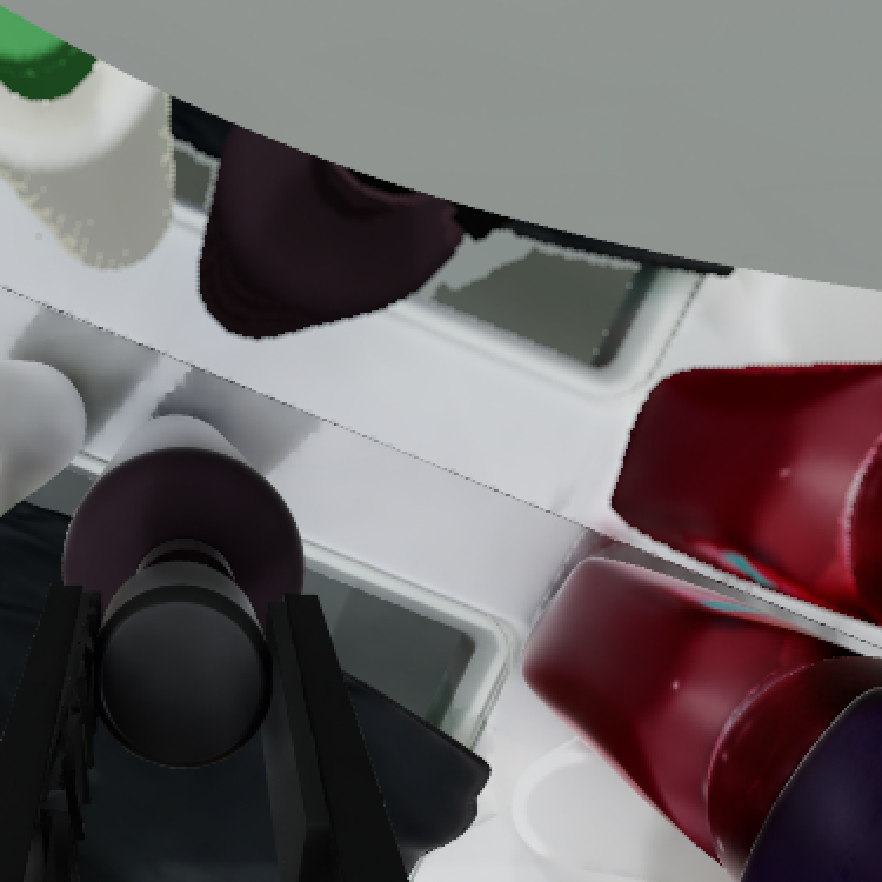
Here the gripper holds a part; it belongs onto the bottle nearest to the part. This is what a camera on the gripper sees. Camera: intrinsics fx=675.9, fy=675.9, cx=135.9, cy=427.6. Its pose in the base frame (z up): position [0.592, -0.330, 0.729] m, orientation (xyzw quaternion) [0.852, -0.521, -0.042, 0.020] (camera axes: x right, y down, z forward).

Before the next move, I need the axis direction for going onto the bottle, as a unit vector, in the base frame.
[0.00, 0.00, -1.00]
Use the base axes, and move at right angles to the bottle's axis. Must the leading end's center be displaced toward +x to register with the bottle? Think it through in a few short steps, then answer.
Move to the right ≈ 1.7 mm, along [0.50, -0.86, 0.00]
Move further from the camera ≈ -1.5 mm, along [-0.86, -0.50, 0.00]
x: 1.7 × 0.5 + -1.5 × -0.86 = 2.1 mm
=> yes
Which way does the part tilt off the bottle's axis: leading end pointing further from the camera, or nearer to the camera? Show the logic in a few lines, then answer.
If it were straight, the part would be seen about 22° from end-on
It's seen about 18° from end-on
Its back end leans 22 - 18 = 4° nearer to the camera, so its leading end points further from the camera
=> further
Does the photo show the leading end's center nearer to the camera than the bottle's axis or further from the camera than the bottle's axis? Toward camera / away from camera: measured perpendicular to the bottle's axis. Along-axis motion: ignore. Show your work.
Leading end at (180, 639), bottle at (185, 602)
Gap along the axis ≈ 18.9 mm
Pushed straight on, it lands at (178, 609)
Its miss has a component of 6.1 px further from the camera
Scale that way ≈ 4.03 px/mm
Offset = 6.1 / 4.03 = 1.5 mm
=> further
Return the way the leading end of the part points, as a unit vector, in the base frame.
[-0.05, -0.03, -1.00]
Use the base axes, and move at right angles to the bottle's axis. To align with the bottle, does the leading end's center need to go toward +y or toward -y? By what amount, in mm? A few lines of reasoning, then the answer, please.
Move to the right ≈ 1.7 mm, along [0.50, -0.86, 0.00]
Move further from the camera ≈ -1.5 mm, along [-0.86, -0.50, 0.00]
y: 1.7 × -0.86 + -1.5 × -0.5 = -0.7 mm
=> 0.7 mm -y
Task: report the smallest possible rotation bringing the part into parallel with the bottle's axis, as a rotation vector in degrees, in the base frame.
[2, -3, 0]
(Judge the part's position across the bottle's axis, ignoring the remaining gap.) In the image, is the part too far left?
Yes
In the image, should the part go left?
No
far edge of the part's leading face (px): (184, 717)
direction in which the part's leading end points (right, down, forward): [0.05, -0.02, 1.00]
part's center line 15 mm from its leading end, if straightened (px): (181, 669)
